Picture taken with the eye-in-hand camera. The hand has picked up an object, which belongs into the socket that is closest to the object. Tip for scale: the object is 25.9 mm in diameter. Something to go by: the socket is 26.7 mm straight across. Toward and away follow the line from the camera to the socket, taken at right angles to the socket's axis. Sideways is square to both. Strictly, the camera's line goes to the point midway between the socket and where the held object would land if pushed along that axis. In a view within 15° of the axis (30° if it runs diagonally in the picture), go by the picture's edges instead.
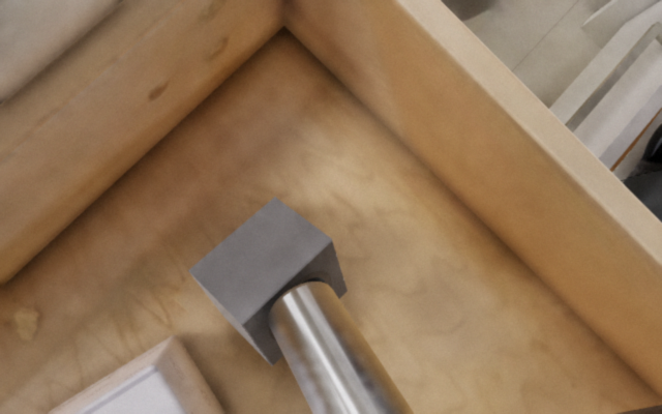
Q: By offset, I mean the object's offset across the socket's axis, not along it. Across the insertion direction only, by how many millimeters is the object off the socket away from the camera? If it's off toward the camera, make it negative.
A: -13.2 mm
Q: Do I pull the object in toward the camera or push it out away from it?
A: Push it out away from the camera, 13.2 mm.
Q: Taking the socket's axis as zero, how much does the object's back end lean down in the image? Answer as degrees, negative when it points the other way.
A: 15
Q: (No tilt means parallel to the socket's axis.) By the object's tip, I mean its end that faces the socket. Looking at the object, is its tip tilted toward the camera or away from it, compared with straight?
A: away
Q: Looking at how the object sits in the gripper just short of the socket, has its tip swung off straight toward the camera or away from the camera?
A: Its tip has swung 7° away from the camera.
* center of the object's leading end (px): (299,305)
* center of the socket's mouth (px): (301,306)
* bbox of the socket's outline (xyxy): [275, 277, 326, 334]
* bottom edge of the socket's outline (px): (278,333)
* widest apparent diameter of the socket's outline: 70 px
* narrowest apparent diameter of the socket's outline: 32 px
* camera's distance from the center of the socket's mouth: 19.7 cm
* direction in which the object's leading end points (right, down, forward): [-0.46, -0.60, 0.65]
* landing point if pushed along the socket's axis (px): (288,295)
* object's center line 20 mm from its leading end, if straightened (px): (338,340)
